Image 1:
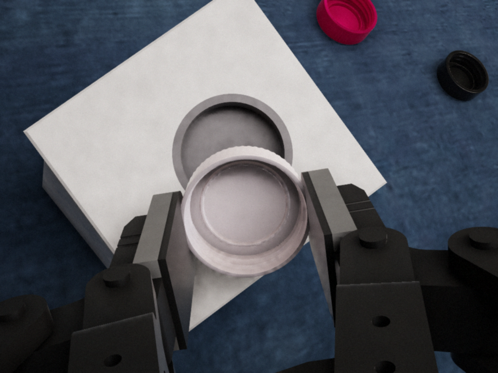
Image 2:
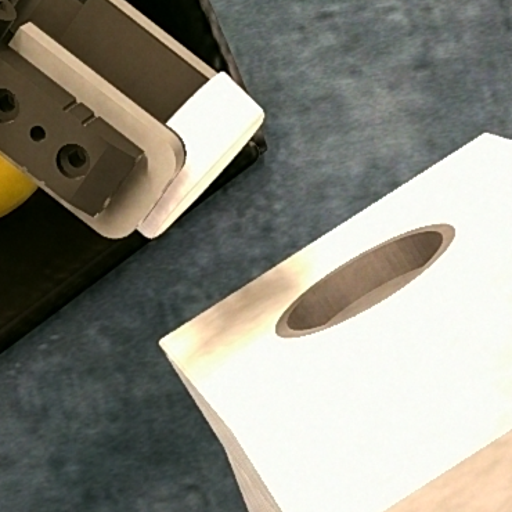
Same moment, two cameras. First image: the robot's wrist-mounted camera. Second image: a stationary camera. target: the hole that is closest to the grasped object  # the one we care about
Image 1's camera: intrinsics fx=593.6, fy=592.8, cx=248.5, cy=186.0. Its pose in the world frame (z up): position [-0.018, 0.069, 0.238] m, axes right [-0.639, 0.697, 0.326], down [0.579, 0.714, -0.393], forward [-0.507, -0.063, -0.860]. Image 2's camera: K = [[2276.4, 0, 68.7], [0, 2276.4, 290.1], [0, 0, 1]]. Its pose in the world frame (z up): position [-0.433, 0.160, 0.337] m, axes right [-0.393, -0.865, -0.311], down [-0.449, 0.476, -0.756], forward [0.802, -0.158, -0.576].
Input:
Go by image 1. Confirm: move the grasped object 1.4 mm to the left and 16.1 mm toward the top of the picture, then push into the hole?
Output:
Not yet. Swing the grasped object's rear end 3° to the right and 21° toward the top of the picture, pivoting on its leading end. Then make that move, and slide it straight in.
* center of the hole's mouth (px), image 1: (233, 153)
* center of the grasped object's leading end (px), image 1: (244, 202)
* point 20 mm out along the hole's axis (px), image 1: (237, 146)
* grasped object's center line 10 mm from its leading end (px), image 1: (245, 216)
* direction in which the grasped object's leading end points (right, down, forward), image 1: [-0.03, -0.31, 0.95]
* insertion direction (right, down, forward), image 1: [-0.08, 0.04, 1.00]
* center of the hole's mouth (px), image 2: (364, 280)
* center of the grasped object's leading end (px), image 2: (209, 178)
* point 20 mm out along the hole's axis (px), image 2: (309, 189)
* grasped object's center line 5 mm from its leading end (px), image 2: (189, 160)
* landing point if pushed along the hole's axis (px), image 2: (291, 312)
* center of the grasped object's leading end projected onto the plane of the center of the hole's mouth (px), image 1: (237, 204)
